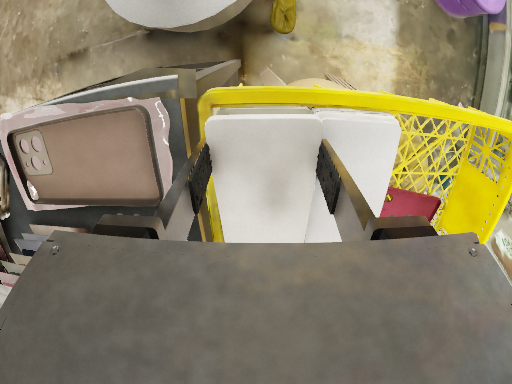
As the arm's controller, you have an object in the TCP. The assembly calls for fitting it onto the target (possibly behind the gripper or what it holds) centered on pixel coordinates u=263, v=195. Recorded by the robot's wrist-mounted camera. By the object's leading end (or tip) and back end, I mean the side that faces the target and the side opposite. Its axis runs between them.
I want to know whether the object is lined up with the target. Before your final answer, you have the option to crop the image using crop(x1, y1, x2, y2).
crop(110, 60, 380, 330)
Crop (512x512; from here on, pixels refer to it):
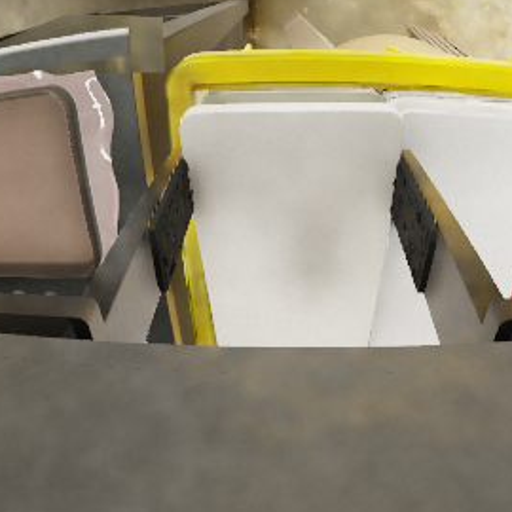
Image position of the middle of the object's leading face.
(292, 274)
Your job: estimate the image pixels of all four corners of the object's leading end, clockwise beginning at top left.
(177, 105), (403, 103), (359, 373), (226, 373)
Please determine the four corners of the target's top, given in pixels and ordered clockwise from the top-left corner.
(197, 92), (385, 91), (356, 370), (224, 373)
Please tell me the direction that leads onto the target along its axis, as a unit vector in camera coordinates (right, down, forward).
[0.00, -0.53, 0.85]
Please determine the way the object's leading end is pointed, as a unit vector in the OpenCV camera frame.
[0.02, -0.68, 0.73]
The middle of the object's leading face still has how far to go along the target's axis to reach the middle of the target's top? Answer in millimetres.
16.9 mm
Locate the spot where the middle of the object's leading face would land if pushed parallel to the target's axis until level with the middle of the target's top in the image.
(291, 253)
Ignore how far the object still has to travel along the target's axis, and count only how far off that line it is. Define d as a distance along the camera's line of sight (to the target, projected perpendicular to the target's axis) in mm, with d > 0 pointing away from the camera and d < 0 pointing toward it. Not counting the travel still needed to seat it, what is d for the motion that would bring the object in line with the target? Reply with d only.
1.6
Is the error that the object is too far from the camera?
No
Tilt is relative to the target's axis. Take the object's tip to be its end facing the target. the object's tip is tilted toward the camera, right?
yes
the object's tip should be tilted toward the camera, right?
no
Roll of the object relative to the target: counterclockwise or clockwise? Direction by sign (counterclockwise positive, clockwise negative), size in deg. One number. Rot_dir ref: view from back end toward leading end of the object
+1
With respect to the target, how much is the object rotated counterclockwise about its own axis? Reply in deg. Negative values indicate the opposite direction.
+1
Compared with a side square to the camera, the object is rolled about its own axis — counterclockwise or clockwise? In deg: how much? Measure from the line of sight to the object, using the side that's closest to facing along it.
0 degrees
